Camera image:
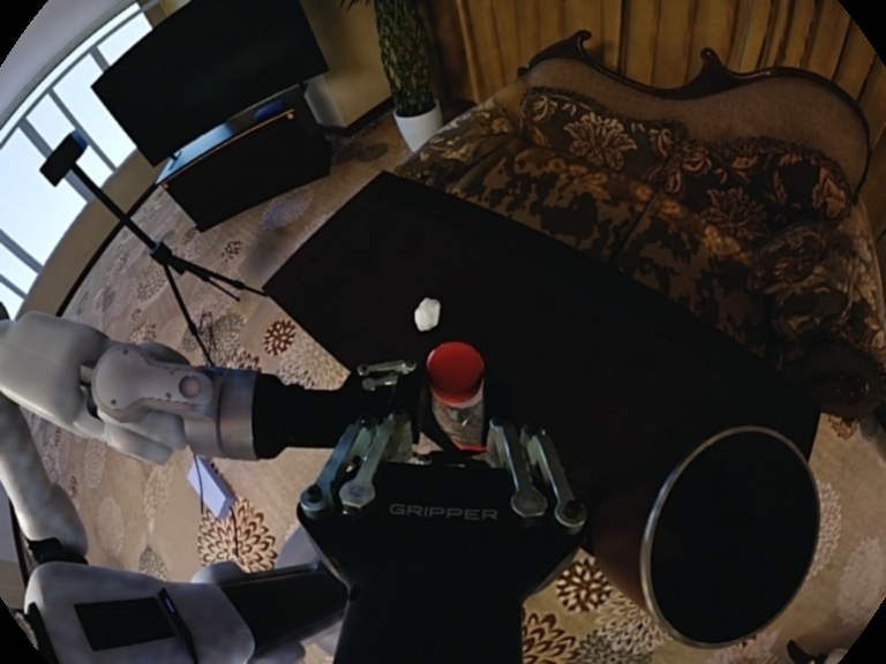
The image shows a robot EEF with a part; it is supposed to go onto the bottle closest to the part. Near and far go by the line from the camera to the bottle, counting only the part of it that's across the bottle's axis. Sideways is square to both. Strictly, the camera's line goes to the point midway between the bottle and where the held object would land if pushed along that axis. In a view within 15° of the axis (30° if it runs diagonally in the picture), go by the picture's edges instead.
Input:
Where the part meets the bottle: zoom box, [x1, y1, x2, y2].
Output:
[390, 320, 530, 460]
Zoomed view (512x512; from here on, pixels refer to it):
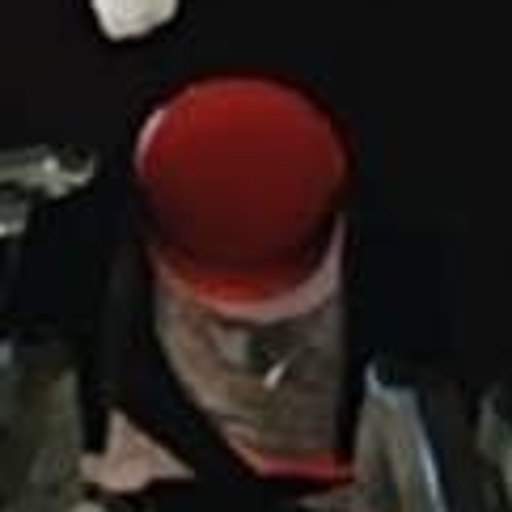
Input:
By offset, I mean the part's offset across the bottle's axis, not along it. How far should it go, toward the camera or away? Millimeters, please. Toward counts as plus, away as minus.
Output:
-7 mm
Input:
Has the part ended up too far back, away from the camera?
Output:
No
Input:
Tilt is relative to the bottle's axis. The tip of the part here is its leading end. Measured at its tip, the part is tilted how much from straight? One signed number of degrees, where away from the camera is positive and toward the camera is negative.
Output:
+5°
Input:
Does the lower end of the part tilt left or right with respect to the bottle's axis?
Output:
Left
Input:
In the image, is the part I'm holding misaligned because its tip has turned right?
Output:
No
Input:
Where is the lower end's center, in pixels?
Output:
(237, 210)
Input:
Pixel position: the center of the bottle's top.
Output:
(264, 229)
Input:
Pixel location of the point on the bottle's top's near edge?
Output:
(303, 308)
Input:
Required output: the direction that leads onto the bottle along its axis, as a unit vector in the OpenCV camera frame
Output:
[0.20, 0.45, 0.87]
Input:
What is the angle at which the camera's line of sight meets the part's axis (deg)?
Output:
19 degrees
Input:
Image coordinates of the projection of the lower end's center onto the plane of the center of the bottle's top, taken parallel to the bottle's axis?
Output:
(267, 269)
